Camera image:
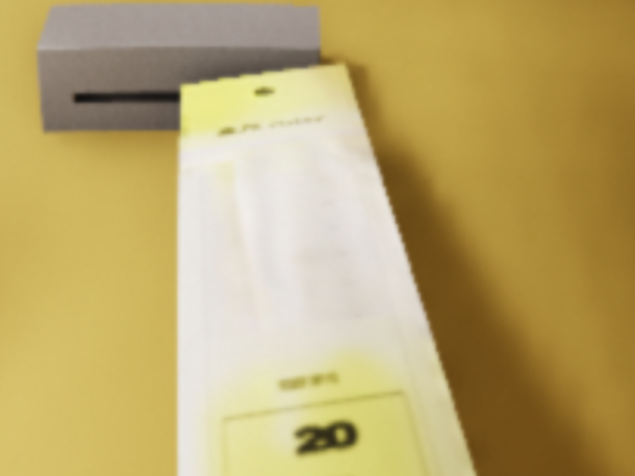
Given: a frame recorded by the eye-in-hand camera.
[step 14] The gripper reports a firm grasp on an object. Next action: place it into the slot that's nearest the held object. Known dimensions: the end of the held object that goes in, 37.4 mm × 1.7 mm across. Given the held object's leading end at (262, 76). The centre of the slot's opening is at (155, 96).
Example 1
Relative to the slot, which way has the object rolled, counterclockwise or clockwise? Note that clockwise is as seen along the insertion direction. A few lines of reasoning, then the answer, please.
Across its leading end, its midline runs from (181, 88) to (344, 65)
Matched to the slot, that would run from (180, 76) to (344, 77)
So it's rolled about 9° counterclockwise
So: Counterclockwise
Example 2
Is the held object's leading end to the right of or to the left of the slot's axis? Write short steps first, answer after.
Leading end at (262, 76), slot at (155, 96)
Gap along the axis ≈ 2.0 mm
Pushed straight in, it lands at (263, 72)
Its miss has a component of 104.9 px right
Scale that way ≈ 4.33 px/mm
Offset = 104.9 / 4.33 = 24.2 mm
So: Right
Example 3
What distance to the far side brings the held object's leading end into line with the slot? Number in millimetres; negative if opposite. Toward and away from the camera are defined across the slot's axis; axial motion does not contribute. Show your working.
Leading end at (262, 76), slot at (155, 96)
Gap along the axis ≈ 2.0 mm
Pushed straight in, it lands at (263, 72)
Its miss has a component of 31.5 px to the near side
Scale that way ≈ 3.67 px/mm
Offset = 31.5 / 3.67 = 8.6 mm
So: +8.6
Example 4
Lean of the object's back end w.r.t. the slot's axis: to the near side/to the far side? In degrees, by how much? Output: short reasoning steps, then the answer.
If it were straight, the object would be seen about 29° from end-on
It's seen about 19° from end-on
Its back end leans 29 - 19 = 10° to the near side, so its leading end points to the far side
So: 10 deg to the near side
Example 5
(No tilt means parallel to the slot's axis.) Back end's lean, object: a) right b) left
a
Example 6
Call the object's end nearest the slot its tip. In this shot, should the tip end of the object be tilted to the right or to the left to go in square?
It should be tilted to the right.
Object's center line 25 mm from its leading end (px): (268, 113)
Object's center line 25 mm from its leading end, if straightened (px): (261, 130)
